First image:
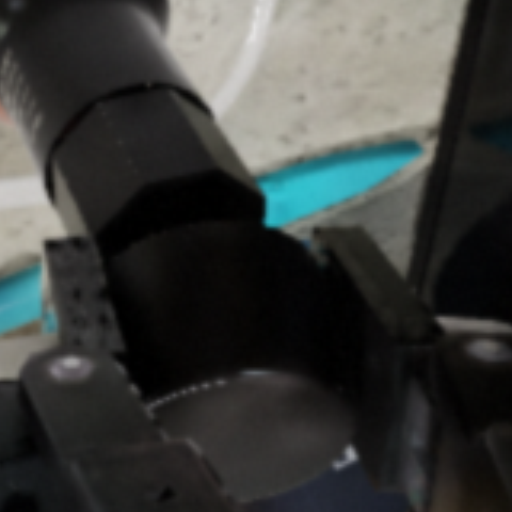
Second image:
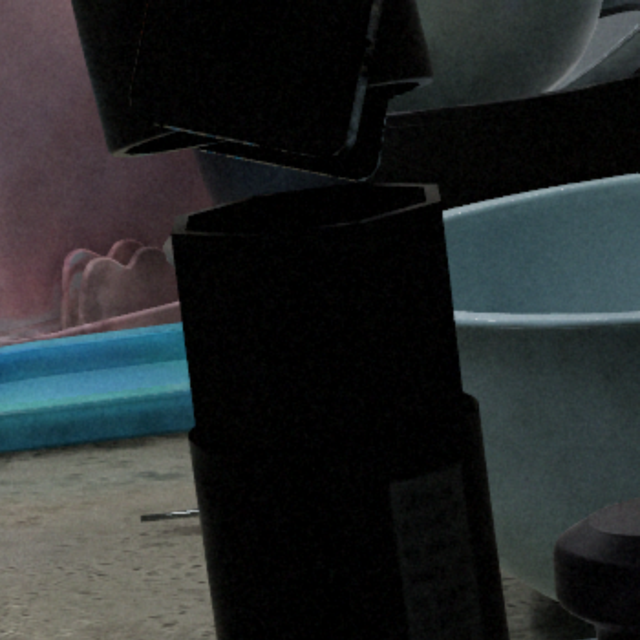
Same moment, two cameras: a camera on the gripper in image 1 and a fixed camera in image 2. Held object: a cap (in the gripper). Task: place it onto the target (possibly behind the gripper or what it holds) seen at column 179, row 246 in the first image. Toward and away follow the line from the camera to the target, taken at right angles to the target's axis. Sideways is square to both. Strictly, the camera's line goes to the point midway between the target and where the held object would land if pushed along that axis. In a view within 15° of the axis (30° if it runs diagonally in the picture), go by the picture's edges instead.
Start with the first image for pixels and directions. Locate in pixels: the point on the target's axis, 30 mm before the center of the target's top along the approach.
x=258, y=389
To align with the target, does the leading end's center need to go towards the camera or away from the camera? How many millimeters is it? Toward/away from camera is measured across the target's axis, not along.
2 mm towards
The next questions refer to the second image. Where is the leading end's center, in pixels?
x=271, y=119
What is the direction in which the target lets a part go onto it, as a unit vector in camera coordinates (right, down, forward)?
[0.14, 0.97, 0.19]
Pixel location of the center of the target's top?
x=304, y=208
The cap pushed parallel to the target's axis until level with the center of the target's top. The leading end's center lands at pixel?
x=282, y=211
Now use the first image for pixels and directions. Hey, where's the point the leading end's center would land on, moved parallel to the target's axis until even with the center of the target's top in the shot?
x=177, y=258
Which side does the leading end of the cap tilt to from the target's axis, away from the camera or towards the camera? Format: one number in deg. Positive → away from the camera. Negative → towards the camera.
-1
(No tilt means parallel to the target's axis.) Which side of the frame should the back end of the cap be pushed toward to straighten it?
Right
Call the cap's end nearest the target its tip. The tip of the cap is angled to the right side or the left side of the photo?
It is angled to the right side.
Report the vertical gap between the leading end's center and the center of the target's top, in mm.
9
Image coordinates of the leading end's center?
x=199, y=299
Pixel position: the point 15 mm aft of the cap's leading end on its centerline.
x=217, y=382
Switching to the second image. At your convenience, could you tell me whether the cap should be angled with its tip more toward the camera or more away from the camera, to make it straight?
Away
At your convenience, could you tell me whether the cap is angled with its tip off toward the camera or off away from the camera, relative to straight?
Toward
